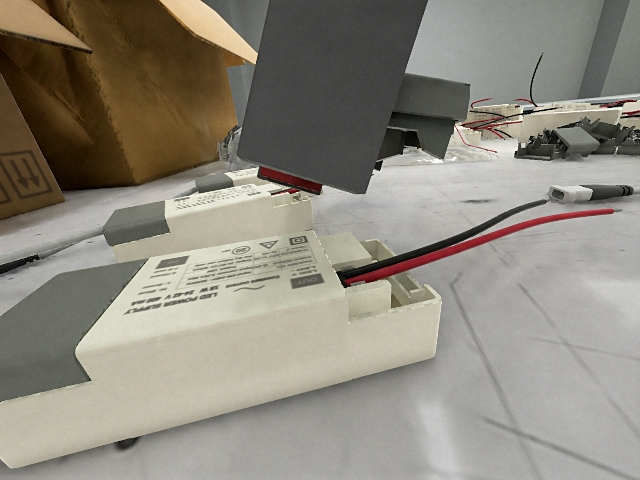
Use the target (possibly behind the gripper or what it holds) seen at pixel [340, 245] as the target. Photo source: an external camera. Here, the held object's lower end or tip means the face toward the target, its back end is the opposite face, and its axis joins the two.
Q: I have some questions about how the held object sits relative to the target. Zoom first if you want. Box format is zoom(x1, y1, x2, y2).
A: zoom(240, 80, 470, 310)
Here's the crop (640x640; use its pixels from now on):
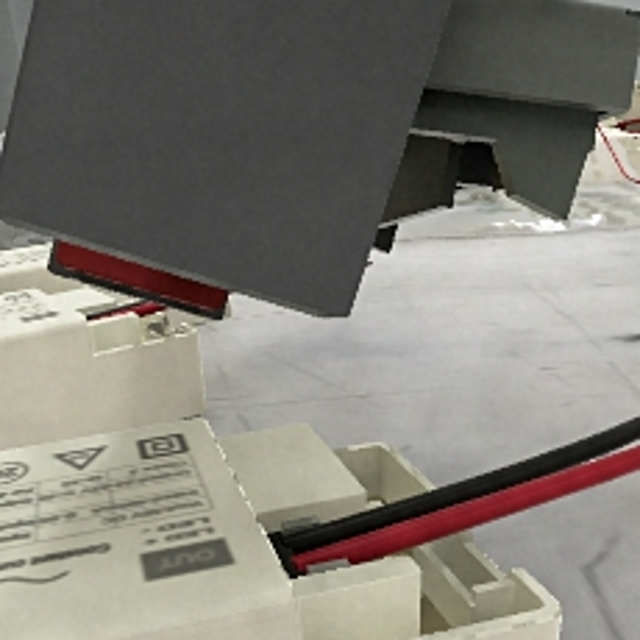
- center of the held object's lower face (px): [360, 239]
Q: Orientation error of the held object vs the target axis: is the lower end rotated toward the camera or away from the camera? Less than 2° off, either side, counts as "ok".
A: toward
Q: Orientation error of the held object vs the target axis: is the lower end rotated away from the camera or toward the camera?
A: toward
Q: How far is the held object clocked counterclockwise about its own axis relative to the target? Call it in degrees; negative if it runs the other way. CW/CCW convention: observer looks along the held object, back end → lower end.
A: -1
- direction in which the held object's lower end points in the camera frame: [-0.06, 0.98, 0.17]
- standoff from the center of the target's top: 23.1 mm
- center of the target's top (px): [280, 461]
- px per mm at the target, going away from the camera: 4.0
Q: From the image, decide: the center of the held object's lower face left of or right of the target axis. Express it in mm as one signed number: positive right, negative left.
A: 9.4
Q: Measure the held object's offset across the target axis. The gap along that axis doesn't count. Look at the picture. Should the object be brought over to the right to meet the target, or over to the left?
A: left
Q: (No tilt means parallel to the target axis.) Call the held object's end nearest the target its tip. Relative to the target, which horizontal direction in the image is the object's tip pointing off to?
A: Left
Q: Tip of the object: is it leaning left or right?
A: Left.
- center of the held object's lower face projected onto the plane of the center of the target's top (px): [363, 442]
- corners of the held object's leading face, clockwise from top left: [222, 246], [315, 204], [568, 228], [386, 259]
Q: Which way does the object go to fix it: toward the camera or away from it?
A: Toward the camera, 4.1 mm.
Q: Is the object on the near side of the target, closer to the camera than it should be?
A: No
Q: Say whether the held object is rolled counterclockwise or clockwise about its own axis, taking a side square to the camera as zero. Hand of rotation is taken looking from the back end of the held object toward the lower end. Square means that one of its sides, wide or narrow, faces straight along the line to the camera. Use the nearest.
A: counterclockwise
